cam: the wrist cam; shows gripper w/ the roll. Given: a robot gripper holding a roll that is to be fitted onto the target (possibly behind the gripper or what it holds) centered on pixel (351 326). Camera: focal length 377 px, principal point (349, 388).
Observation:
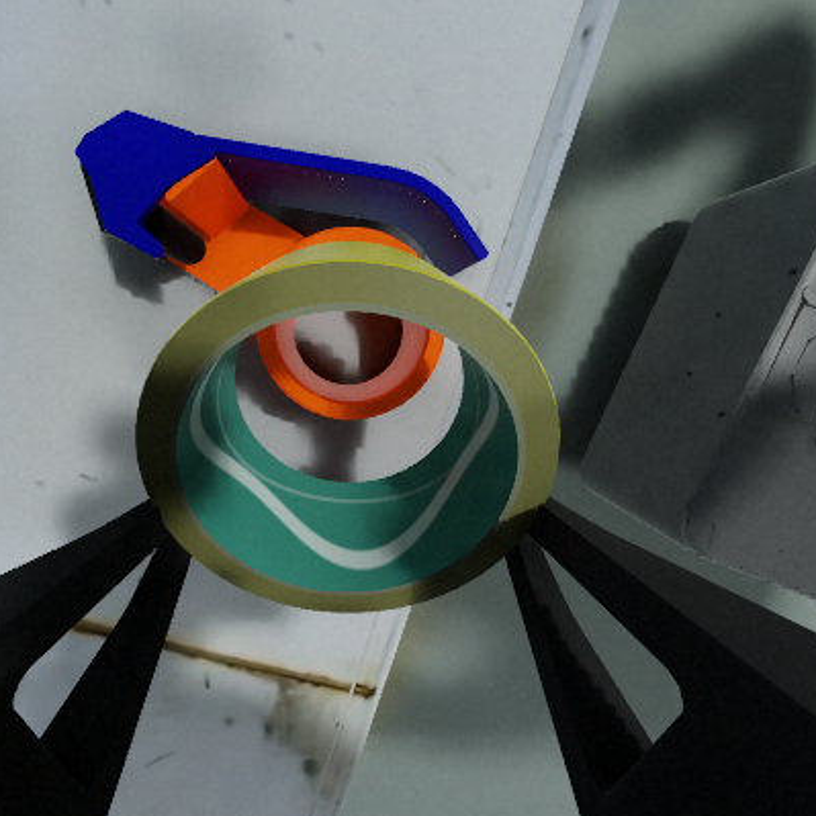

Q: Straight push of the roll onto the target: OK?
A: No. Tilt the roll's top 17.9° up in the image, pivoting on its lower end. Shift the roll 1.6 mm right and 22.6 mm up in the image. Then guide it straight on.
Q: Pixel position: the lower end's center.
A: (348, 391)
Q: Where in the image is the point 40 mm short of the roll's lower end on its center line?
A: (347, 463)
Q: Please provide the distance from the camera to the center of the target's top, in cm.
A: 14.8 cm
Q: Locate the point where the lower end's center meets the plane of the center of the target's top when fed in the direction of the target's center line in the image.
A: (347, 384)
